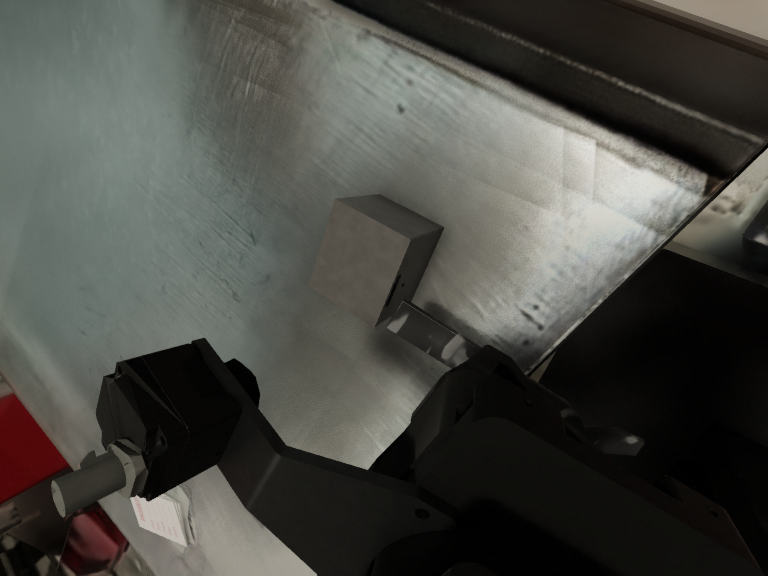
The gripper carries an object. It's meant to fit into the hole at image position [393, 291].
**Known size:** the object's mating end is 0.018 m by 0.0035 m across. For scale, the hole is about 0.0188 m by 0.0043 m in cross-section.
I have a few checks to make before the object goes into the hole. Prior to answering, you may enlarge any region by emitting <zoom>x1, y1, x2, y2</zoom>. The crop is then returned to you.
<zoom>350, 220, 500, 370</zoom>
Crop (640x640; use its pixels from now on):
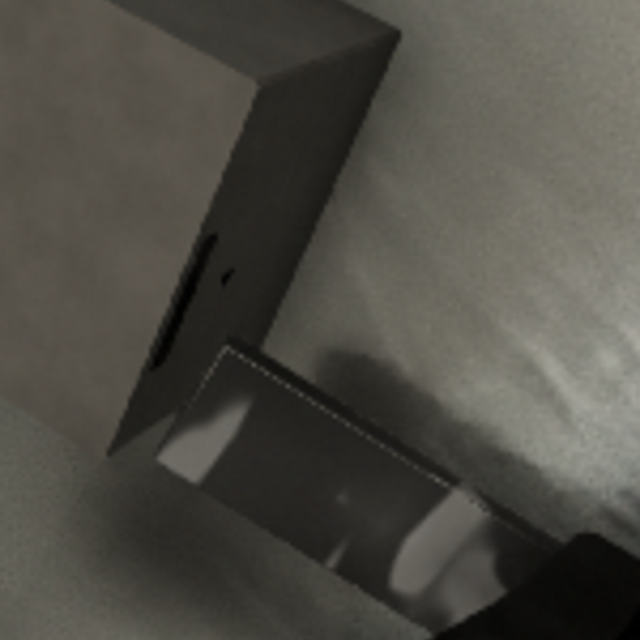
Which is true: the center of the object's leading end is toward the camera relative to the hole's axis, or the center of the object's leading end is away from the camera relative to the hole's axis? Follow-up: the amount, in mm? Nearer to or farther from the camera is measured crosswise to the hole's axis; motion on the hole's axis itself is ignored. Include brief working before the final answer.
Leading end at (190, 395), hole at (183, 303)
Gap along the axis ≈ 7.6 mm
Pushed straight in, it lands at (135, 361)
Its miss has a component of 11.2 px toward the camera
Scale that way ≈ 2.47 px/mm
Offset = 11.2 / 2.47 = 4.5 mm
Final answer: toward, 4.5 mm
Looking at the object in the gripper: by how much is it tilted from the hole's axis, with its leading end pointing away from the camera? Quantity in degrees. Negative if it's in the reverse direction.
-15
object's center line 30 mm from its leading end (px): (417, 538)
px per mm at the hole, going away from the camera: 2.4
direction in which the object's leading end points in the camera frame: [-0.85, -0.53, 0.05]
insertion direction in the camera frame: [-0.82, -0.49, 0.30]
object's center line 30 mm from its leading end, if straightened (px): (420, 537)
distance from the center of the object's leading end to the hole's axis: 9.8 mm
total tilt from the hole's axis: 15°
